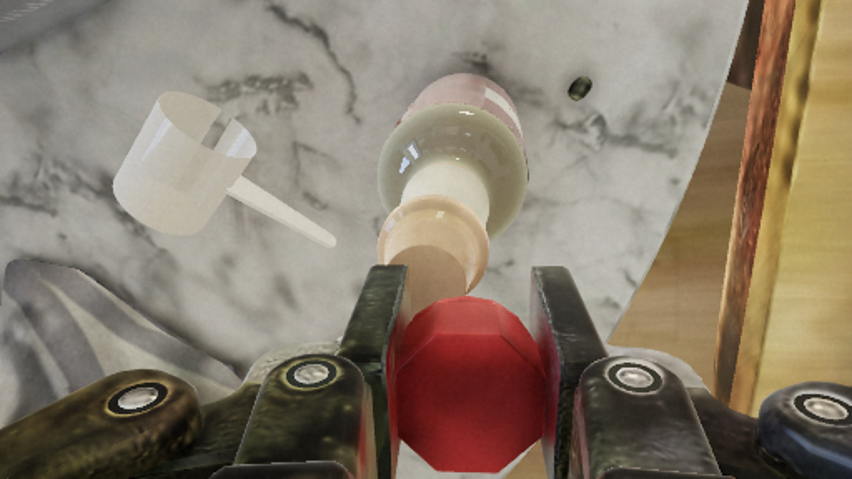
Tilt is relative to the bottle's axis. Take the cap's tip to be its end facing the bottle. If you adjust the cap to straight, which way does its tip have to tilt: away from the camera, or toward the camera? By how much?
Toward the camera, 5 degrees
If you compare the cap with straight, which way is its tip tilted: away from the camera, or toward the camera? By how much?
Away from the camera, 5 degrees
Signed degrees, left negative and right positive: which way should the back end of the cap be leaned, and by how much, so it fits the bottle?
-3°
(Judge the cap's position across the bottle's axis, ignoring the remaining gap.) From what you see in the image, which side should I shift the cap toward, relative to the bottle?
The left
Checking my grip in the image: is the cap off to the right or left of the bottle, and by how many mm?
Right, 10.0 mm
